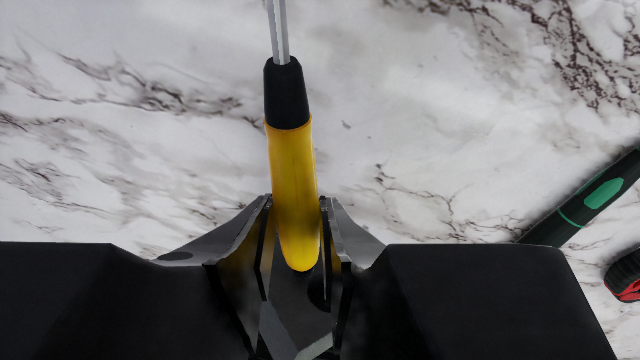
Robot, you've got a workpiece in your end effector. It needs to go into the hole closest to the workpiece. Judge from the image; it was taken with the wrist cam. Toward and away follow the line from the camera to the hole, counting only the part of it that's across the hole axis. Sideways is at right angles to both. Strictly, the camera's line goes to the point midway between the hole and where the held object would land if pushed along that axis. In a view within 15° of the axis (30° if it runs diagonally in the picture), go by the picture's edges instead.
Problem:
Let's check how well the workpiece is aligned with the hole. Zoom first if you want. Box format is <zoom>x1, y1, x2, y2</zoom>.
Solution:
<zoom>230, 180, 410, 360</zoom>
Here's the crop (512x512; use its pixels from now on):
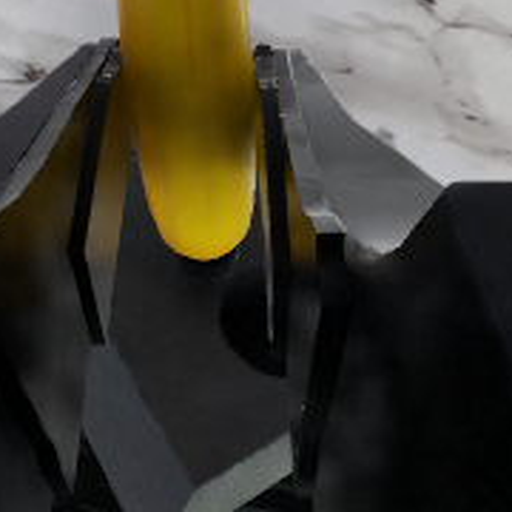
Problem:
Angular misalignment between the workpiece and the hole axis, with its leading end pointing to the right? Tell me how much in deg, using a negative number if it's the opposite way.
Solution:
+14
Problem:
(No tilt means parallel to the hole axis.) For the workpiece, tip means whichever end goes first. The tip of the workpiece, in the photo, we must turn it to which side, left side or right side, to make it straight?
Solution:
left
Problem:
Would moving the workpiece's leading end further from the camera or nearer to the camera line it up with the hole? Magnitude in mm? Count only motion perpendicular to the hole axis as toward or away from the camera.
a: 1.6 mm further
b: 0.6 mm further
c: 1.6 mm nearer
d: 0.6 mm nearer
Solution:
c
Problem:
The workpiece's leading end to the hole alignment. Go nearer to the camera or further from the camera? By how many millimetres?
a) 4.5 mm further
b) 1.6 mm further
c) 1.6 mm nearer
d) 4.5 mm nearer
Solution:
c
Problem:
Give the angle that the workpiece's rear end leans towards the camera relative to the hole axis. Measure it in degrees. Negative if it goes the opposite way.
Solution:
+9
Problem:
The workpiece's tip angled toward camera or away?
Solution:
away
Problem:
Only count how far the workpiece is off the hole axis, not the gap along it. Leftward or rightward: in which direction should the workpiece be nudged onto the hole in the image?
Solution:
Rightward
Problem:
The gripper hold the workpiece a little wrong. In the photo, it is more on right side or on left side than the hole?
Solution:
Left side
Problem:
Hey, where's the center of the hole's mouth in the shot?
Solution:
(277, 318)
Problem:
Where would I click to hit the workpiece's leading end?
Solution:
(208, 262)
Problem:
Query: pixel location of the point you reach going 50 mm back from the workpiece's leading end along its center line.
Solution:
(192, 103)
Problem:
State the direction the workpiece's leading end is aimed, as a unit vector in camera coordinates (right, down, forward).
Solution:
[0.02, 0.71, 0.70]
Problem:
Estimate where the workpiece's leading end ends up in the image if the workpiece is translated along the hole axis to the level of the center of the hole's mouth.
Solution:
(205, 270)
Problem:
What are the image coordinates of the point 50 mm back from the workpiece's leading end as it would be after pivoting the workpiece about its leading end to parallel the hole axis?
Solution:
(280, 99)
